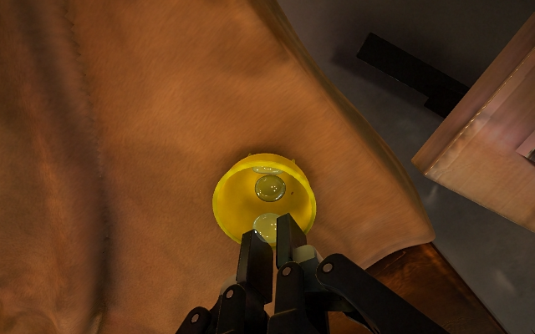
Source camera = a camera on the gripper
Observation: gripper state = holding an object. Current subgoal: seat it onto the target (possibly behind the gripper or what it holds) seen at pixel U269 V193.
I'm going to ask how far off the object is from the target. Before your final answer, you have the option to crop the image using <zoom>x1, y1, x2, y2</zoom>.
<zoom>210, 160, 310, 260</zoom>
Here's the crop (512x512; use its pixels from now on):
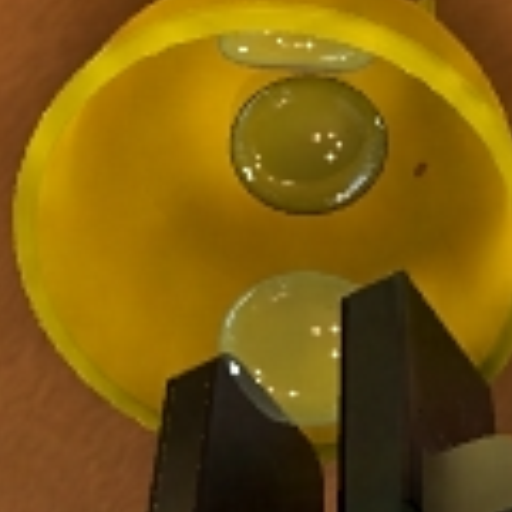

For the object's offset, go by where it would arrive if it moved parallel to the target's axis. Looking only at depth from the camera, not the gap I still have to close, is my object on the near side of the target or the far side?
It's on the far side.

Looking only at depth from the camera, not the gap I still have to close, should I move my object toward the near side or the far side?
Toward the near side.

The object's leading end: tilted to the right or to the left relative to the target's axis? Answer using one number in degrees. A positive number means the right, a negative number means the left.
-1

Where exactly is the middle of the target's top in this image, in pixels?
[303, 168]

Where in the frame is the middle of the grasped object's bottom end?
[309, 334]

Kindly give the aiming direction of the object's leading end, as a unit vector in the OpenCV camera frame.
[0.08, -0.46, 0.88]

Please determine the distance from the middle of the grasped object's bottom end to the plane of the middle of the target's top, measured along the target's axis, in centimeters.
2.13

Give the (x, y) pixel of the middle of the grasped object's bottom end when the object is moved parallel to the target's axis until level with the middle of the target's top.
[323, 233]

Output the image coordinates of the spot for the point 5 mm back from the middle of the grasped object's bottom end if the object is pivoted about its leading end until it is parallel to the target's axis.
[306, 361]
